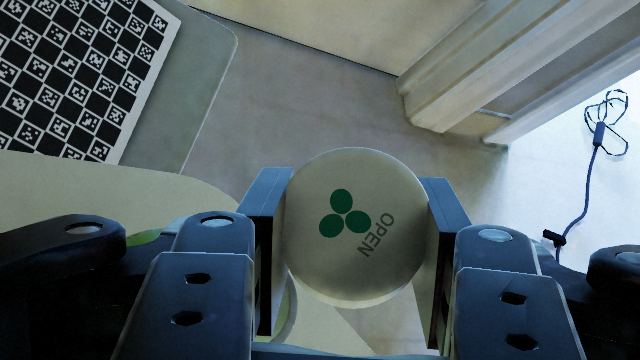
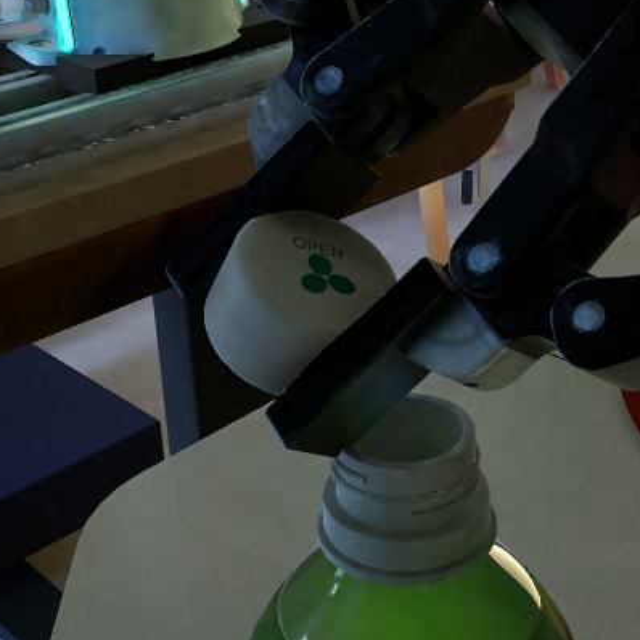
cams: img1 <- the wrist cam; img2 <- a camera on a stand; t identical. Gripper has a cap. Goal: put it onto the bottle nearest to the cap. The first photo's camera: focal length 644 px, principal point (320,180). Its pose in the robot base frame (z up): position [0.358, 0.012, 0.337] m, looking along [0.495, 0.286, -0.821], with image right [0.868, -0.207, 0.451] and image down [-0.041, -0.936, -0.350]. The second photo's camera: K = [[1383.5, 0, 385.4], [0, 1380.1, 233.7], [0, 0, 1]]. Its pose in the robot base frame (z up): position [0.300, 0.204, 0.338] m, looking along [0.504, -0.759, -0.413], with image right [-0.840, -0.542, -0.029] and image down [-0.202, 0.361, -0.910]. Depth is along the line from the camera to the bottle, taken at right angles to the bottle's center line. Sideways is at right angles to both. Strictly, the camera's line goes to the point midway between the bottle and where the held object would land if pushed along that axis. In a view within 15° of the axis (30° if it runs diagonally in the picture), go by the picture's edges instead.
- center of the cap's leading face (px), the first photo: (352,237)
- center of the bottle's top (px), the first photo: (246,299)
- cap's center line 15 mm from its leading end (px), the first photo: (354,222)
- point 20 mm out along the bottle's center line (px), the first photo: (283,278)
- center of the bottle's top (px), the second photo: (404,428)
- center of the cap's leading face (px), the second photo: (284,336)
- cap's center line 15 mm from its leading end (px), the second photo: (315,277)
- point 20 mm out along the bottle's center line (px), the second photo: (401,328)
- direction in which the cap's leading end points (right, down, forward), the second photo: [-0.39, 0.70, 0.60]
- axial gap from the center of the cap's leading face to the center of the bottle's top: 16.6 mm
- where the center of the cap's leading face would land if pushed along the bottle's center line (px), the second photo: (290,418)
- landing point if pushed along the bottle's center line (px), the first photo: (317,257)
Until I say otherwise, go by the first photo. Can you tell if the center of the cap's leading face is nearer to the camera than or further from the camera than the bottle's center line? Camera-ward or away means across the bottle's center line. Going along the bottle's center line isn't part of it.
further
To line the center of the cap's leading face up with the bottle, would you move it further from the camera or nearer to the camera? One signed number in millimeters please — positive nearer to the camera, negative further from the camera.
20.7
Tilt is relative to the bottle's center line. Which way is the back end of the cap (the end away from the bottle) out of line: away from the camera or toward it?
Toward it
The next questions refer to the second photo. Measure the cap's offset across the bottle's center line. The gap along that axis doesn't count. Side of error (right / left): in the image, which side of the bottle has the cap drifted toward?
Left
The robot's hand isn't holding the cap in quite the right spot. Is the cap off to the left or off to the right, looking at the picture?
It's off to the left.
